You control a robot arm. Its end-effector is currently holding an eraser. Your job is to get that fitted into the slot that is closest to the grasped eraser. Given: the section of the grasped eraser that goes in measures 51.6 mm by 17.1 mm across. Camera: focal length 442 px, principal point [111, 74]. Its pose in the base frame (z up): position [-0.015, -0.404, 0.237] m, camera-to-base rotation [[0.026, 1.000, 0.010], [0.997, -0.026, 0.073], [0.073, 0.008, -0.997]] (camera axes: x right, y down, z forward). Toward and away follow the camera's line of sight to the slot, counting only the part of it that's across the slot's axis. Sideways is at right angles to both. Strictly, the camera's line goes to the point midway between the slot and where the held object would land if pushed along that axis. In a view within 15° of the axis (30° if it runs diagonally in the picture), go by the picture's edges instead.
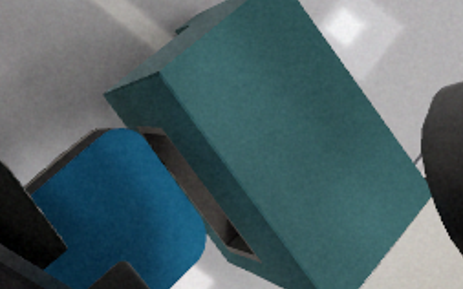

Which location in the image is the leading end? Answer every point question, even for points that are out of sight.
[163, 175]

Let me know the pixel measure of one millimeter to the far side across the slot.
0.8

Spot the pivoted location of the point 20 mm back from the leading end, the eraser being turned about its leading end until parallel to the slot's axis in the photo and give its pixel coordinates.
[118, 217]

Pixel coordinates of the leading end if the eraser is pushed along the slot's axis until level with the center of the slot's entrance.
[183, 158]

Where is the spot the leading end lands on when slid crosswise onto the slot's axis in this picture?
[179, 209]

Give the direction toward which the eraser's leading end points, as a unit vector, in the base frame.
[-0.54, 0.79, -0.28]

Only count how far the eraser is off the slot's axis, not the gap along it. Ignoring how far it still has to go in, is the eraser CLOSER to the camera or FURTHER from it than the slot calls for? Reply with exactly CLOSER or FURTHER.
CLOSER

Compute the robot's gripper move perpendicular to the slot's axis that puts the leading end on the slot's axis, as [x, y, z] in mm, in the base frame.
[14.7, 7.0, -10.2]

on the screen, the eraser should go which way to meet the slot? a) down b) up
a

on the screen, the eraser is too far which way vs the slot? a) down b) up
b

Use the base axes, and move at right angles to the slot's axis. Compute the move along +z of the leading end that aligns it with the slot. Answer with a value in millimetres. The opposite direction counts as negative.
-10
